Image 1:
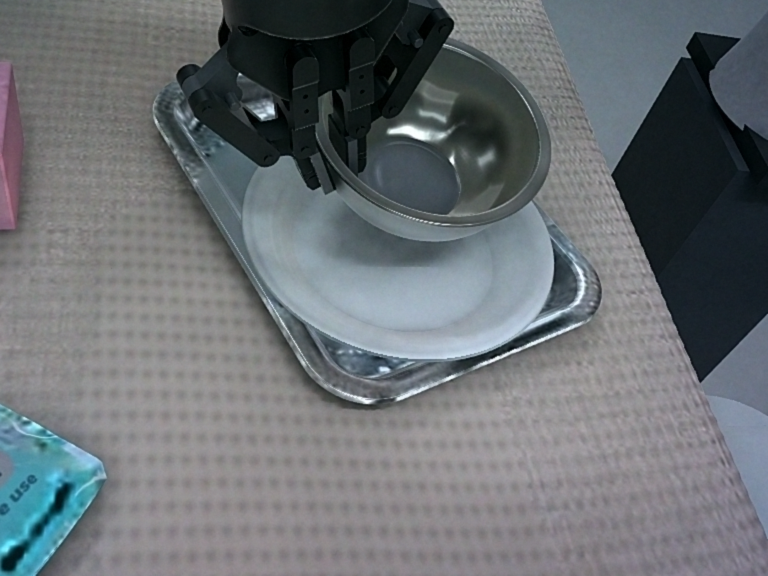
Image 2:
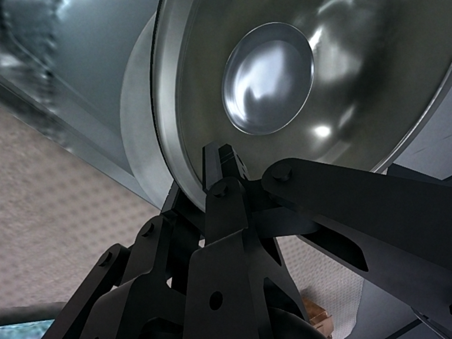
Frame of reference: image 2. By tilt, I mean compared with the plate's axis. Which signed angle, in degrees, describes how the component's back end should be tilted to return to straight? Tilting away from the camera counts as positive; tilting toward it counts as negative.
-4°

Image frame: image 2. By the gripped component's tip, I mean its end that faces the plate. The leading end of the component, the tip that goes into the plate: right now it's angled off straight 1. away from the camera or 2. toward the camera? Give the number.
2

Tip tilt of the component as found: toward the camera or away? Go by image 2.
As found, the tip is tilted 4° toward the camera.

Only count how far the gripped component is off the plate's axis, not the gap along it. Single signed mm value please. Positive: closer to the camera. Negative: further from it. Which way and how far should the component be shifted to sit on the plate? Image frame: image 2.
-12

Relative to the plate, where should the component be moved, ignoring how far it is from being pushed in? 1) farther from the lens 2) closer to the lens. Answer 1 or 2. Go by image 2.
1

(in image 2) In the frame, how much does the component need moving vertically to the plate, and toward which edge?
31 mm, toward the bottom edge

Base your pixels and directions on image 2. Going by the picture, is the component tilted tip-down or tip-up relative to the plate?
tip-up

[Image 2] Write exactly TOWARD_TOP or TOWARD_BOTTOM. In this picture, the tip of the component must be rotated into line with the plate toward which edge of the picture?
TOWARD_BOTTOM

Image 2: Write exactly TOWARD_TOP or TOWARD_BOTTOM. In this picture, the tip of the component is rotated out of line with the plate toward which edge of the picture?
TOWARD_TOP
